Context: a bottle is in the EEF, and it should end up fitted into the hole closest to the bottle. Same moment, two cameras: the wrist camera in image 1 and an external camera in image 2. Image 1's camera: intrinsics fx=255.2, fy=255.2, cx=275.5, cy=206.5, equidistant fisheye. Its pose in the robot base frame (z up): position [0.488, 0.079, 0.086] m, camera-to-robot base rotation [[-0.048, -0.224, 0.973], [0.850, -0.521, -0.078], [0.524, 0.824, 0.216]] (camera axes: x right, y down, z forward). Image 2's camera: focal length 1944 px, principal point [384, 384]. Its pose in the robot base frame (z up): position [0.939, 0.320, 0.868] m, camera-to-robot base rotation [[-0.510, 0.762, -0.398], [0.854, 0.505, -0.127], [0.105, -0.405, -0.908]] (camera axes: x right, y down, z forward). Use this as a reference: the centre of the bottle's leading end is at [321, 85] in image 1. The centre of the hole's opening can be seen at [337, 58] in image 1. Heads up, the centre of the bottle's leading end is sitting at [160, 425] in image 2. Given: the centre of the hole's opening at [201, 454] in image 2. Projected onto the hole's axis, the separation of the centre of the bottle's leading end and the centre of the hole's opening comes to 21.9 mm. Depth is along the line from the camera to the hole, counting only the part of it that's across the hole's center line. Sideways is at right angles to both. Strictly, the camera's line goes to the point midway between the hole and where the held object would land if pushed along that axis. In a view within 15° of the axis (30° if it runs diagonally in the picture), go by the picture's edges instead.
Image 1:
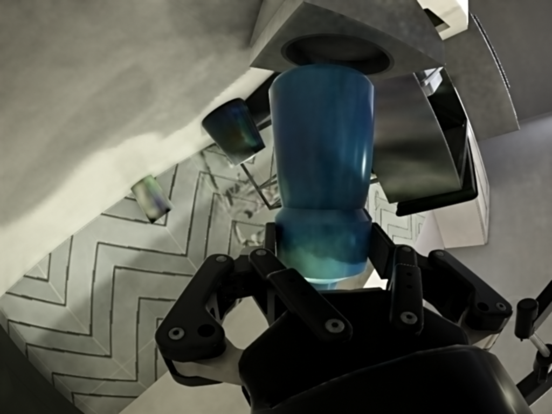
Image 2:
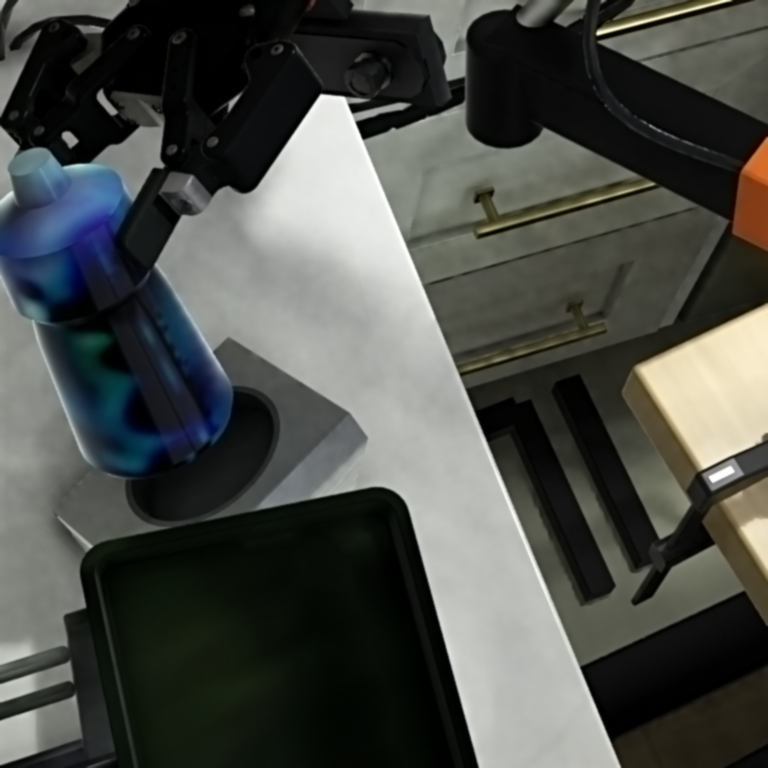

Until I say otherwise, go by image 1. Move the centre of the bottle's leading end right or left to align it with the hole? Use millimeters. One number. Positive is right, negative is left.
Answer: 9
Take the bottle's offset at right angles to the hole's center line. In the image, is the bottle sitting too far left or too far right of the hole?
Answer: Left
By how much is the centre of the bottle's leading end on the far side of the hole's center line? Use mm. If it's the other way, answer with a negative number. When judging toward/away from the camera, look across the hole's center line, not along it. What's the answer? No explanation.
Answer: 0
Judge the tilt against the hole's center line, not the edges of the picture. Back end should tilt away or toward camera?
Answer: away
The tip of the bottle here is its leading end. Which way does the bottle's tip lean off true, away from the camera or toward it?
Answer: Away
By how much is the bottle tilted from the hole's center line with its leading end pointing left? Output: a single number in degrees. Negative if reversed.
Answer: 7
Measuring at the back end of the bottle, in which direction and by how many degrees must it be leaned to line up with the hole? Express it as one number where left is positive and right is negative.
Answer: +7°
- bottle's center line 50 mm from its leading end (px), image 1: [323, 156]
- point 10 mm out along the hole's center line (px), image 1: [336, 71]
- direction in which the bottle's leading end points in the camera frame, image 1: [0.00, -1.00, -0.07]
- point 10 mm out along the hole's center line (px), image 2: [190, 441]
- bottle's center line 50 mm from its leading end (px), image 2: [118, 341]
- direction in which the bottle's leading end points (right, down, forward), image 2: [0.28, 0.73, 0.63]
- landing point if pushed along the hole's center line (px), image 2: [185, 455]
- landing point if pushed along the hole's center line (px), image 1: [324, 57]
